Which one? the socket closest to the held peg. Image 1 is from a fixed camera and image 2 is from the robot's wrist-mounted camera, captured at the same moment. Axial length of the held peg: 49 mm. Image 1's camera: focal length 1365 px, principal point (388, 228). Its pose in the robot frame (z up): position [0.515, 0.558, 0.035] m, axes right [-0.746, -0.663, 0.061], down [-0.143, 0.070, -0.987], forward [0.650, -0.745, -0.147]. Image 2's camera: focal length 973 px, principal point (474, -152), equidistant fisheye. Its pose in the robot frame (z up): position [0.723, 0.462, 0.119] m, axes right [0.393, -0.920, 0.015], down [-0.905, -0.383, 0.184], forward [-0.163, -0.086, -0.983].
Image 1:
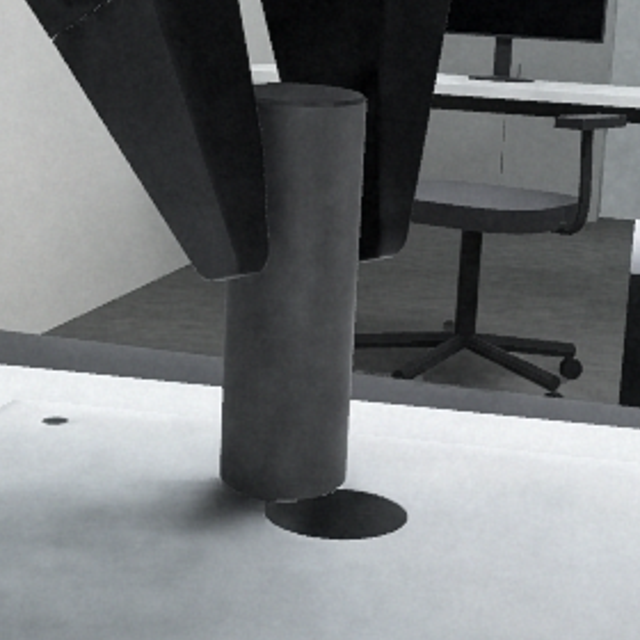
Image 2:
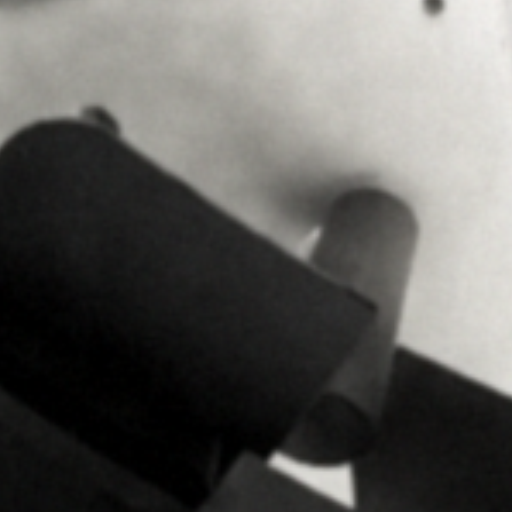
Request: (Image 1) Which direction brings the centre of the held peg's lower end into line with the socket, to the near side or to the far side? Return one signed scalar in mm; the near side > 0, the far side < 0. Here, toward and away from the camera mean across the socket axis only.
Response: 8.0
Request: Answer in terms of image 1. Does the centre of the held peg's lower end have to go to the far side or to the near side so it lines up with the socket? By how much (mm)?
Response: near side, 8.0 mm
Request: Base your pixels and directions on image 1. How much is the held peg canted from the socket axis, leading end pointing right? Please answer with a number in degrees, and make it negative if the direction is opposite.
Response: 0
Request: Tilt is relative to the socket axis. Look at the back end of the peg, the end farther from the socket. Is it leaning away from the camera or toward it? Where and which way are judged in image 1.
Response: Toward it
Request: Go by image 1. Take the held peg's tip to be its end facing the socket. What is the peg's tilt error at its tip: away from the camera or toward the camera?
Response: The tip is off by 5° away from the camera.
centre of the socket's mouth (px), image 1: (336, 511)
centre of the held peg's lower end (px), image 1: (283, 476)
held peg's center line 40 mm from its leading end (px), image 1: (296, 167)
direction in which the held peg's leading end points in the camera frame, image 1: [-0.06, 0.97, 0.23]
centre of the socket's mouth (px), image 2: (346, 264)
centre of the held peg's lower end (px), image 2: (372, 225)
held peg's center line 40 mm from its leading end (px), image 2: (325, 384)
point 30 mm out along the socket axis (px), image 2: (327, 374)
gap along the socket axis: 1.4 mm
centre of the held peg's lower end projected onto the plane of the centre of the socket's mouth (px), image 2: (373, 221)
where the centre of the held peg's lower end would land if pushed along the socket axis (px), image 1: (282, 487)
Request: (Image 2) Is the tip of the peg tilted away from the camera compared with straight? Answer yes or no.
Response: no
